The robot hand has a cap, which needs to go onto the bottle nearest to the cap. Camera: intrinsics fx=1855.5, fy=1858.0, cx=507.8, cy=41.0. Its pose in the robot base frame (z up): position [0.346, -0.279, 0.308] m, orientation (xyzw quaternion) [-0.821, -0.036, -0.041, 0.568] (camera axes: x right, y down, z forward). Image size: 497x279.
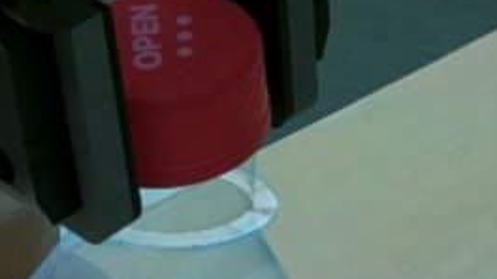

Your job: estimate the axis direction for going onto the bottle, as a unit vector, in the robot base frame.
[0.00, 0.00, -1.00]

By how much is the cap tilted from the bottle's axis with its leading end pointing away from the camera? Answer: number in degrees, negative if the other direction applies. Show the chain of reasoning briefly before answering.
If it were straight, the cap would be seen about 66° from end-on
It's seen about 53° from end-on
Its rear end leans 66 - 53 = 13° towards the camera, so its leading end points away from the camera
Answer: 13

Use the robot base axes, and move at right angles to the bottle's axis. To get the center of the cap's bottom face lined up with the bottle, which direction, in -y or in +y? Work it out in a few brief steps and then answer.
Move right ≈ 0.2 mm, along [0.99, 0.16, 0.00]
Move away from the camera ≈ -1.6 mm, along [-0.16, 0.99, 0.00]
y: 0.2 × 0.16 + -1.6 × 0.99 = -1.6 mm
Answer: -y

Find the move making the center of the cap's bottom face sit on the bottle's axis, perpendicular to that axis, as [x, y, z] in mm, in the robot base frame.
[0.4, -1.6, 0.0]

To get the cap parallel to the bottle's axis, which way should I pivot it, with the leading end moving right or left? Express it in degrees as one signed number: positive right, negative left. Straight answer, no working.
-7

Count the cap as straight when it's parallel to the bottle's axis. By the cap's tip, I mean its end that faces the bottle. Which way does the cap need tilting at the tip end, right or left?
Left

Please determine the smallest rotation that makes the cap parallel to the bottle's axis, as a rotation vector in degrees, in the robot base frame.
[-14, 5, 0]

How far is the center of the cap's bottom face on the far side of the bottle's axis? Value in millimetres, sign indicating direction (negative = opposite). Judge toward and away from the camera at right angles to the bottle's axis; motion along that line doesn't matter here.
1.6

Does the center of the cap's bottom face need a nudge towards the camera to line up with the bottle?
Yes

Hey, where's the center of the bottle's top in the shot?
[168, 194]

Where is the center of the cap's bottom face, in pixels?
[170, 125]

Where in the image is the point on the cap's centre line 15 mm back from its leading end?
[160, 40]

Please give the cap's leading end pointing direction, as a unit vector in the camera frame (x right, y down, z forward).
[-0.01, 0.82, 0.57]

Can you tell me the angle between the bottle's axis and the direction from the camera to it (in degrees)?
64°

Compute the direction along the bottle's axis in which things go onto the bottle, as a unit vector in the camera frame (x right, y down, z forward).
[-0.11, 0.93, 0.35]

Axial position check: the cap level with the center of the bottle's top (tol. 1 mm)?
No

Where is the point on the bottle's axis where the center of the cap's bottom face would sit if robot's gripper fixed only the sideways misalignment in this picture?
[171, 130]

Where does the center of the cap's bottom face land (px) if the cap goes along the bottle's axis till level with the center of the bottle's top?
[167, 189]
